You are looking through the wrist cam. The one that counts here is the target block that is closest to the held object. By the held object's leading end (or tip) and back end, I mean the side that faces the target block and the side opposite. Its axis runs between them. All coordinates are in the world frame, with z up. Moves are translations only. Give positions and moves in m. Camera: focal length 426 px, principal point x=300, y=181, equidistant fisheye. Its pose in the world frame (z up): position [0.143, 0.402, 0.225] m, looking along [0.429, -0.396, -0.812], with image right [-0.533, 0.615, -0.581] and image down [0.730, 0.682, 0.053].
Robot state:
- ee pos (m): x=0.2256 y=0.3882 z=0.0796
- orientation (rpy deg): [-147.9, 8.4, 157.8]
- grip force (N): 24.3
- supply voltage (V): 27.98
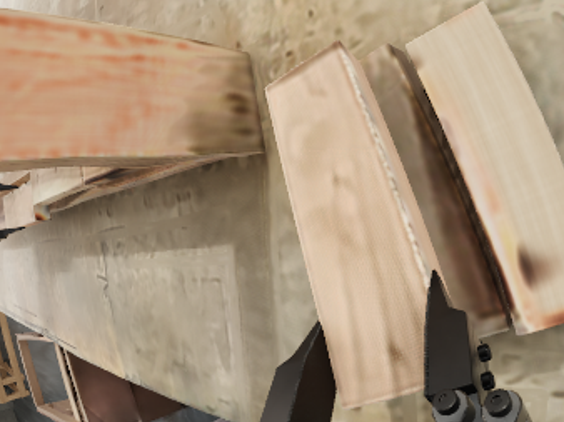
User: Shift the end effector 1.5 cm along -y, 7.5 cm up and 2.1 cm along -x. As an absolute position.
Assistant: x=0.2046 y=0.3732 z=0.1546
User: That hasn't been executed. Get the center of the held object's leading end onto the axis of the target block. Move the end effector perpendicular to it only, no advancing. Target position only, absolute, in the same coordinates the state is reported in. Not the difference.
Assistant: x=0.2187 y=0.3909 z=0.0796
